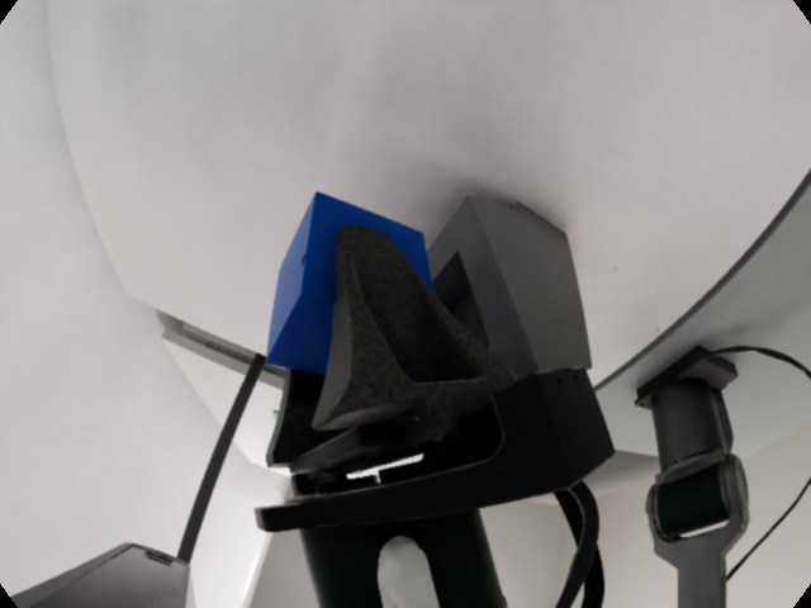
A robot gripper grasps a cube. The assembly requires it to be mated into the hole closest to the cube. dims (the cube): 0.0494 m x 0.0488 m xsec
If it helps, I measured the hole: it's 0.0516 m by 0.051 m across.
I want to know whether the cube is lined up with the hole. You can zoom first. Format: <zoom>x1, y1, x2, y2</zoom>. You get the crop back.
<zoom>180, 150, 540, 510</zoom>
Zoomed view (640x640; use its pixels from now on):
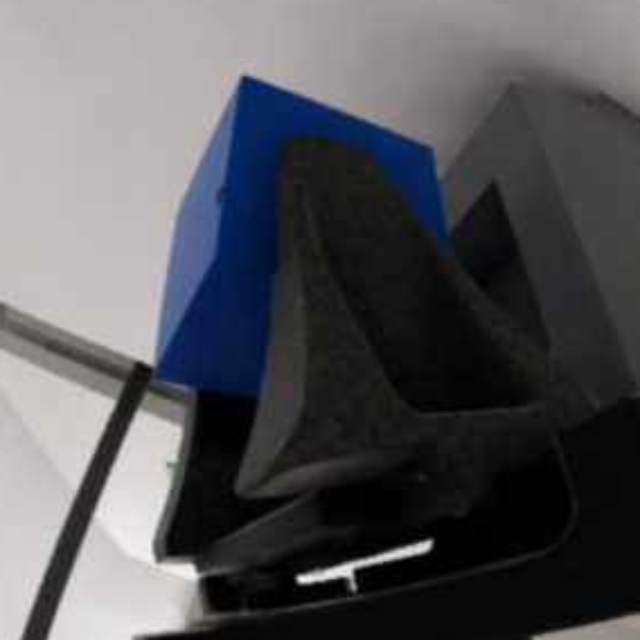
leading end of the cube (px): x=391, y=284
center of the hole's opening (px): x=471, y=305
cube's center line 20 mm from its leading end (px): x=315, y=263
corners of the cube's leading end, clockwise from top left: x=435, y=147, x=467, y=322, x=348, y=416, x=340, y=258
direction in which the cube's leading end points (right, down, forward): [0.84, 0.25, 0.48]
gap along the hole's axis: 31 mm
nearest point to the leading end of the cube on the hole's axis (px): x=371, y=299
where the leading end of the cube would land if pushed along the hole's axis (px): x=494, y=292
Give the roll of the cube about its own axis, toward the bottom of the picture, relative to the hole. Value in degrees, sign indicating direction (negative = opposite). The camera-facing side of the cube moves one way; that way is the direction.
-1
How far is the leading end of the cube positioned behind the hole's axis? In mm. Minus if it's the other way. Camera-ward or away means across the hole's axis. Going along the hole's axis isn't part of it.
-11
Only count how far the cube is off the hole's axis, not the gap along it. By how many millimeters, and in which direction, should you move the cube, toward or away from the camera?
11 mm away from the camera
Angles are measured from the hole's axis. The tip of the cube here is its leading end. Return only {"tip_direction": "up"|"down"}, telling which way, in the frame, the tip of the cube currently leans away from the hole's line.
{"tip_direction": "down"}
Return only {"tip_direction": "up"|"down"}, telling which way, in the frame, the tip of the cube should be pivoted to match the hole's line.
{"tip_direction": "up"}
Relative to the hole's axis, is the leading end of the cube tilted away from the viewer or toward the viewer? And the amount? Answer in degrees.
3° away
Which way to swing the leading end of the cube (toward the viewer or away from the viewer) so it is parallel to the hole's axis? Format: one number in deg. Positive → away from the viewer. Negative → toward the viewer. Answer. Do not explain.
-3
